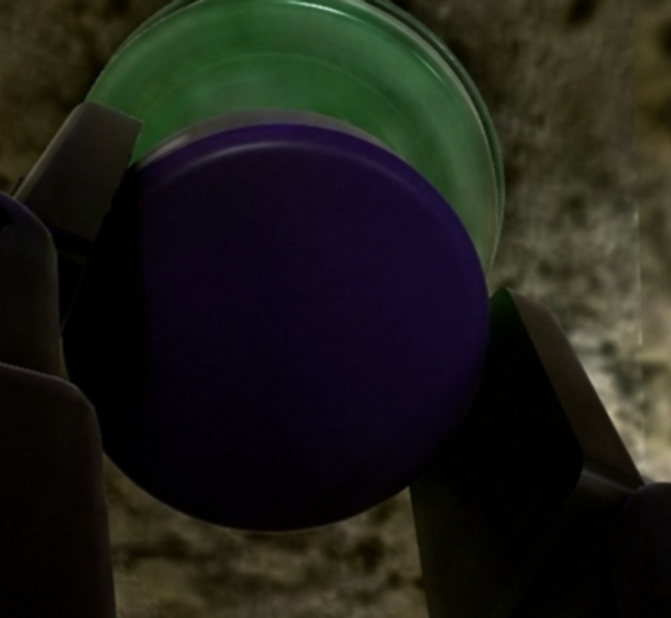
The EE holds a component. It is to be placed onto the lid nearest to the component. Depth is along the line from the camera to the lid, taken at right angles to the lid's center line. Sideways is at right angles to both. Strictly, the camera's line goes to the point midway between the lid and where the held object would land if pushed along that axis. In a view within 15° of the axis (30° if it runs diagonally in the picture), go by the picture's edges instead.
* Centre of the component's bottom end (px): (270, 299)
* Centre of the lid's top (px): (274, 220)
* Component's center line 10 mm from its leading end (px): (278, 329)
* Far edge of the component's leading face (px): (201, 462)
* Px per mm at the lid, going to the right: 6.4
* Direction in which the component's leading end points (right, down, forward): [-0.10, -0.30, 0.95]
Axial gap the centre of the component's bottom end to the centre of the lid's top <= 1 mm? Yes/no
No
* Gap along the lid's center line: 56 mm
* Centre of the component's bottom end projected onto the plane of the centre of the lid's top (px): (321, 172)
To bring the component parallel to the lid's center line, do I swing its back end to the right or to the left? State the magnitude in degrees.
9.6° left
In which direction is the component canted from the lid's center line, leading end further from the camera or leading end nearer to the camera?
Further
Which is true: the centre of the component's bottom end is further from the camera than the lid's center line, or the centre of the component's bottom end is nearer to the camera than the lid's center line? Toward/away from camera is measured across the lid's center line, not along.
Nearer
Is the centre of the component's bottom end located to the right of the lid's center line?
Yes
